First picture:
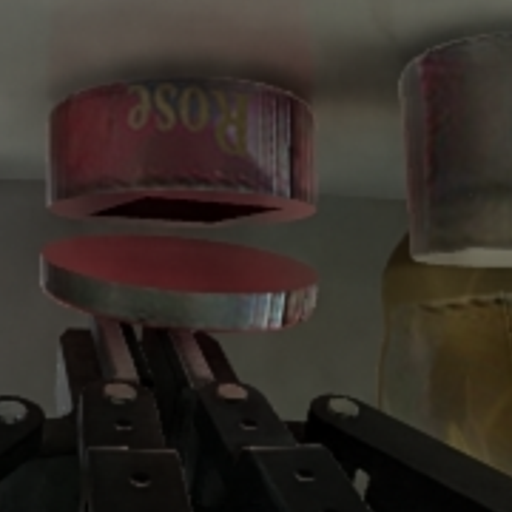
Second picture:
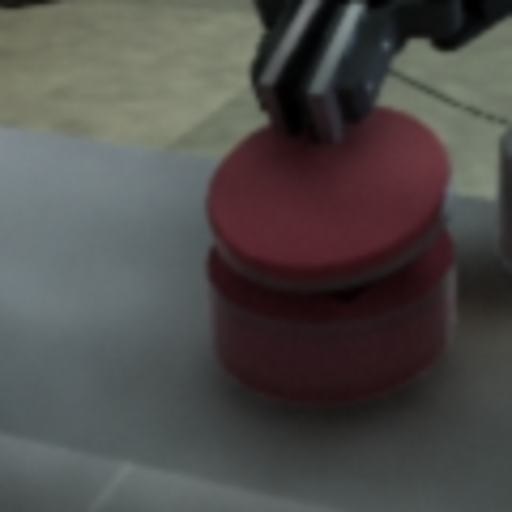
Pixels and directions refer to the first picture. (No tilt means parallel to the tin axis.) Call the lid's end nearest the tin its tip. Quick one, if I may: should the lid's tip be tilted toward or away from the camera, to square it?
Away
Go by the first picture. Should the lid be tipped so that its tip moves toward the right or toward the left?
Its tip should move toward the left.
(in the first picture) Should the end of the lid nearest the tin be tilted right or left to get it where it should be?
left
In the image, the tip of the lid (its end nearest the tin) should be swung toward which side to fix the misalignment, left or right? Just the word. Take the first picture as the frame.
left
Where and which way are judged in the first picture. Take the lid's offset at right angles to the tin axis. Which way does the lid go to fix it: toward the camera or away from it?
Away from the camera, 6 mm.
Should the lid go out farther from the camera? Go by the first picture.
Yes
